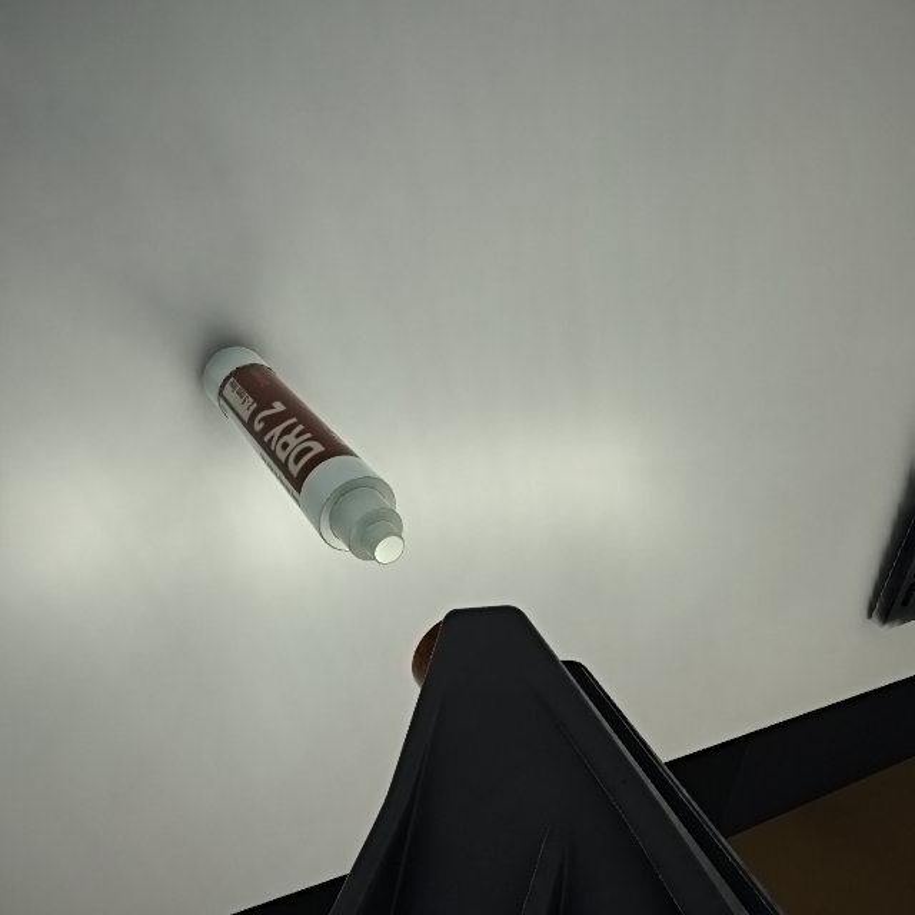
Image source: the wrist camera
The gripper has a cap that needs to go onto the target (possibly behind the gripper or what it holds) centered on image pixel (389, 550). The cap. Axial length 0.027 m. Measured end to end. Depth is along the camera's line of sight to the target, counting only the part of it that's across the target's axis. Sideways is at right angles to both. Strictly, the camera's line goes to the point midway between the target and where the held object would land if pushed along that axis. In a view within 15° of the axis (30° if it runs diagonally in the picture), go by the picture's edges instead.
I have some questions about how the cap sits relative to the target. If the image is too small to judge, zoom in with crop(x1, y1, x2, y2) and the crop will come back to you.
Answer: crop(200, 480, 490, 770)
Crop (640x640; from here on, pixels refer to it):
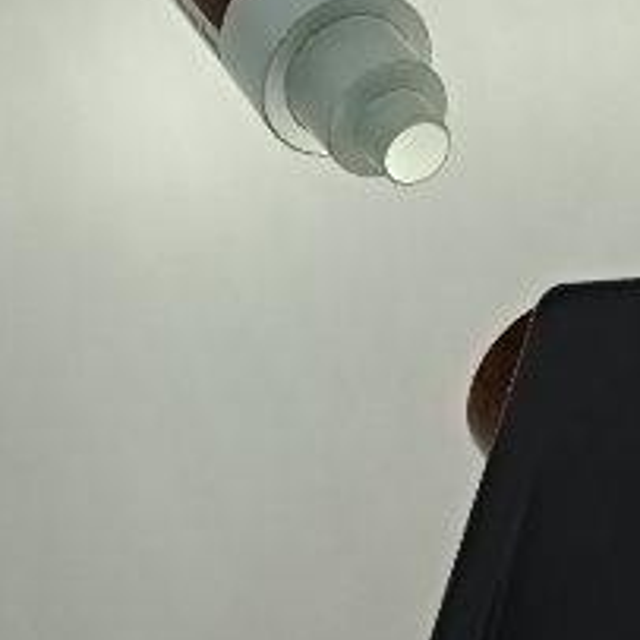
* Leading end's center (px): (557, 379)
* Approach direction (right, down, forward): [-0.50, -0.40, 0.77]
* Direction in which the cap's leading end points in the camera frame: [-0.49, -0.40, 0.77]
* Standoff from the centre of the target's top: 32.5 mm
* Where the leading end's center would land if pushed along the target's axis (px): (365, 159)
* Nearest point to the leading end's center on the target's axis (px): (614, 368)
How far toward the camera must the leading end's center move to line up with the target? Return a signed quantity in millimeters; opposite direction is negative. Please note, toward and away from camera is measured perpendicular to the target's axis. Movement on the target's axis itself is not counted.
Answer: -3.3
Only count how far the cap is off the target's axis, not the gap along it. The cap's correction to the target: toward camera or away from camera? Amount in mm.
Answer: Away from camera, 3.3 mm.
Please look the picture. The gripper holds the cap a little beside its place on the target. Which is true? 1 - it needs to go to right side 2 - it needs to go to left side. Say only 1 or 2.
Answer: 1
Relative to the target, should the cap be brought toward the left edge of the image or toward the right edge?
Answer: It should be brought toward the right edge.
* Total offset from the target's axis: 4.9 mm
